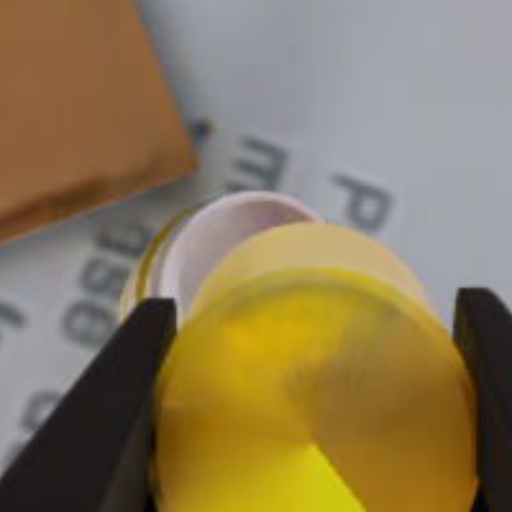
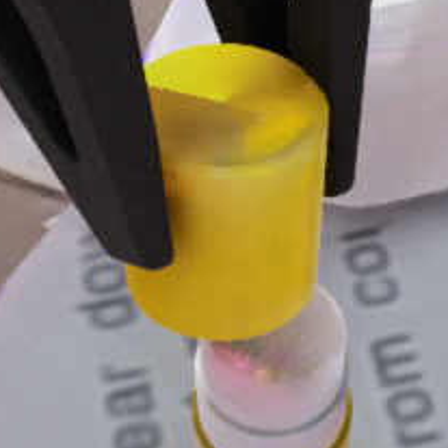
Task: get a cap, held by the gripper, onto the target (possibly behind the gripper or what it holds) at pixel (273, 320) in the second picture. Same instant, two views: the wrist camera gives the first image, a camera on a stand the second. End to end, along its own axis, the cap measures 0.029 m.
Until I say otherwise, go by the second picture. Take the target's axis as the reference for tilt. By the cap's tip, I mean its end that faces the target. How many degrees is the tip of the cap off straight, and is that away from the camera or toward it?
16°, toward the camera
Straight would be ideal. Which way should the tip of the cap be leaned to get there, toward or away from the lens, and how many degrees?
Away from the lens, 16°
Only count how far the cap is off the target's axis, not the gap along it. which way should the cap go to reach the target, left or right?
right
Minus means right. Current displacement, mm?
6.9 mm
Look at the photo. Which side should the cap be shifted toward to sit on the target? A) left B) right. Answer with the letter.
B
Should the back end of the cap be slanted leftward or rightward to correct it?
It should be slanted leftward.
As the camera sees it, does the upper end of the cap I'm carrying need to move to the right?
No
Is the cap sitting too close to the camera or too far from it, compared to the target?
Too far
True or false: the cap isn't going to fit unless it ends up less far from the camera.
True
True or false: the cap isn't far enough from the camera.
False
